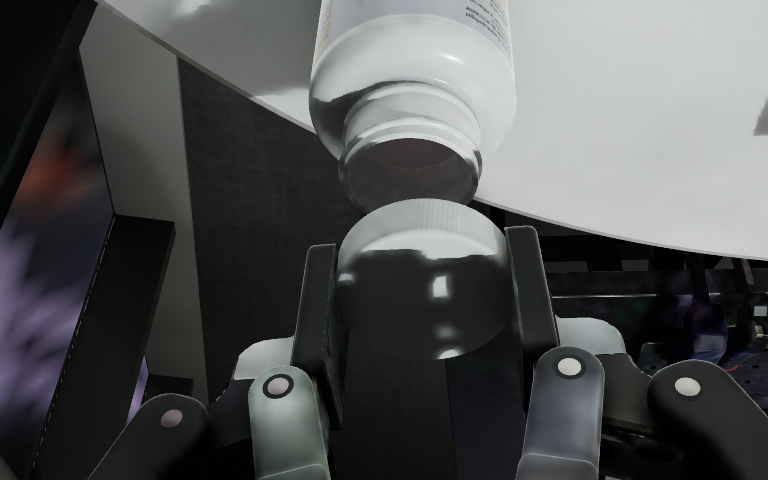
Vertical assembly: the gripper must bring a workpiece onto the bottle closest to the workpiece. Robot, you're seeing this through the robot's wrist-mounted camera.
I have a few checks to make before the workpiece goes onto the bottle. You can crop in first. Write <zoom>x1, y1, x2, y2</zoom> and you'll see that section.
<zoom>280, 80, 570, 370</zoom>
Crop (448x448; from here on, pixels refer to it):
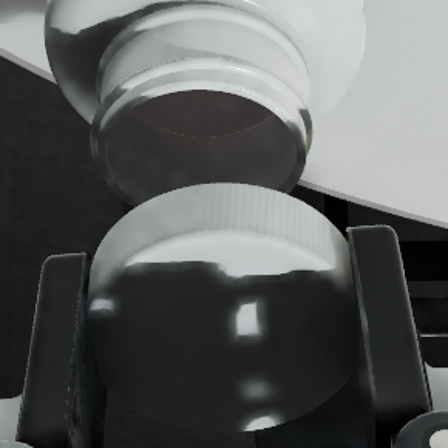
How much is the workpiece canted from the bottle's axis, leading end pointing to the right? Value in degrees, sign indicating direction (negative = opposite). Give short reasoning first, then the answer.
Leading end at [223, 289]
10 mm back along its center line: [223, 336]
If it were straight, that would be at [223, 345]
The difference has a component of 0.4 px to the right
At about 6.94 px/mm, that's 0.4 / 6.94 = 0.1 mm
Its tail end leans asin(0.1 / 10) = 1° that way, so its leading end points to the left
Answer: -1
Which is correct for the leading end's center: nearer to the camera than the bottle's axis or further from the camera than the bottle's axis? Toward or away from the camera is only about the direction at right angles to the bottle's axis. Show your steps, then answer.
Leading end at [223, 289], bottle at [200, 159]
Gap along the axis ≈ 27.4 mm
Pushed straight on, it lands at [224, 154]
Its miss has a component of 4.9 px nearer to the camera
Scale that way ≈ 4.11 px/mm
Offset = 4.9 / 4.11 = 1.2 mm
Answer: Nearer
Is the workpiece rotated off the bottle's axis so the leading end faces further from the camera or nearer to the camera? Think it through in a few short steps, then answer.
Leading end at [223, 289]
10 mm back along its center line: [223, 336]
If it were straight, that would be at [223, 345]
The difference has a component of 7.9 px nearer to the camera
At about 3.85 px/mm, that's 7.9 / 3.85 = 2.1 mm
Its tail end leans asin(2.1 / 10) = 12° that way, so its leading end points further from the camera
Answer: Further
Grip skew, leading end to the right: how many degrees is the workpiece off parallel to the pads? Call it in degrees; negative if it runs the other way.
+1
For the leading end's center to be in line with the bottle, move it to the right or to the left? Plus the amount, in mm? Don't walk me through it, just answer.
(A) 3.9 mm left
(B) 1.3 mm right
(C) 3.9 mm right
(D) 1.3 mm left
A
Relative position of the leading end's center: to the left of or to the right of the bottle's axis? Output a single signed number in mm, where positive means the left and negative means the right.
-3.9
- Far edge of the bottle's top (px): [200, 226]
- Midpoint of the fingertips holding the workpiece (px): [223, 281]
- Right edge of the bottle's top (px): [307, 160]
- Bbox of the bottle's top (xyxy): [97, 83, 307, 225]
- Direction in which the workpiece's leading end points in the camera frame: [0.04, -0.64, 0.76]
